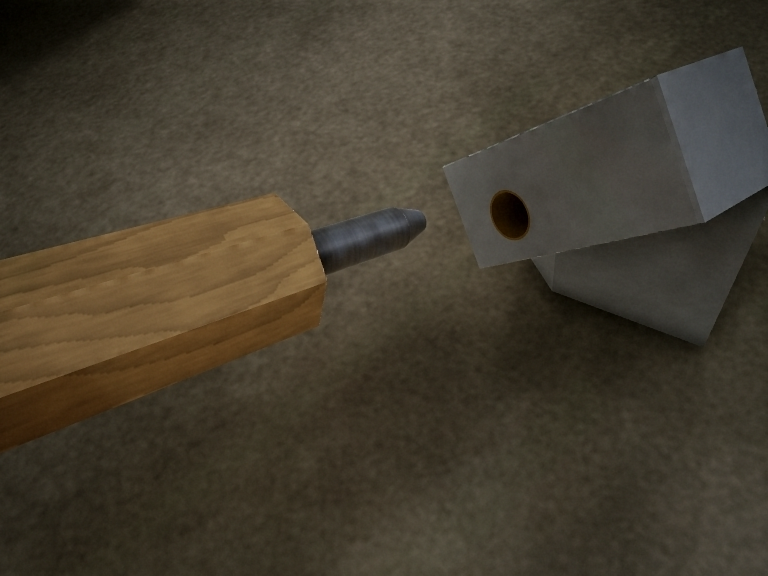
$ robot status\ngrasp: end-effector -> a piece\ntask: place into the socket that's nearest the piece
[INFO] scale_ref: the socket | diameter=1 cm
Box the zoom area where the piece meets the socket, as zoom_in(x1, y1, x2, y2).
zoom_in(290, 100, 550, 360)
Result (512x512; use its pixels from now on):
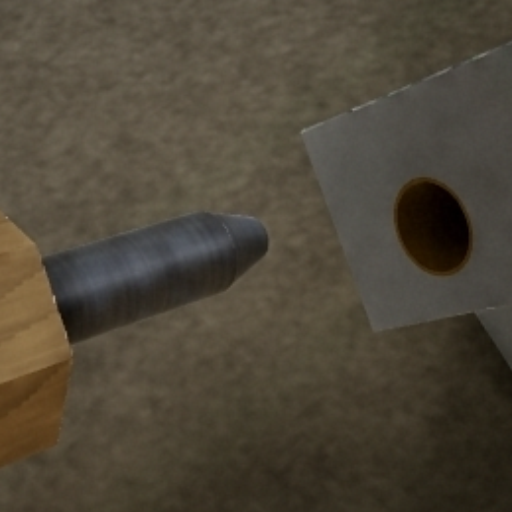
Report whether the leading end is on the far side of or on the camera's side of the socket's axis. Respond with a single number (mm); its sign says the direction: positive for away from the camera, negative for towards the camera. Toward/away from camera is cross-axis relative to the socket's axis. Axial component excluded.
-2.0
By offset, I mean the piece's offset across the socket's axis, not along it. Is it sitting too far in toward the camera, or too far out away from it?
Too far in toward the camera
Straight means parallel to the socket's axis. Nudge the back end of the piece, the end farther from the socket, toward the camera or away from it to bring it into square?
Away from it
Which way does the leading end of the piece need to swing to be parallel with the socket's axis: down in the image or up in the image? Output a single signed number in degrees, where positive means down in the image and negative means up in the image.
-3
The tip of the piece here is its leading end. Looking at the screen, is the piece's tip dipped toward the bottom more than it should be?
Yes
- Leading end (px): (255, 237)
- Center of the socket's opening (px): (432, 227)
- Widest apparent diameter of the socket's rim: 94 px
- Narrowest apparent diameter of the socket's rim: 67 px
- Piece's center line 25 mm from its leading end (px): (43, 305)
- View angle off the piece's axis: 49°
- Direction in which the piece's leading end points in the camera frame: [0.75, -0.29, 0.59]
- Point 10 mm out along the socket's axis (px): (367, 256)
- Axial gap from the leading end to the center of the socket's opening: 23.9 mm
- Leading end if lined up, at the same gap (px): (268, 300)
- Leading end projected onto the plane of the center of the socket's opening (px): (422, 169)
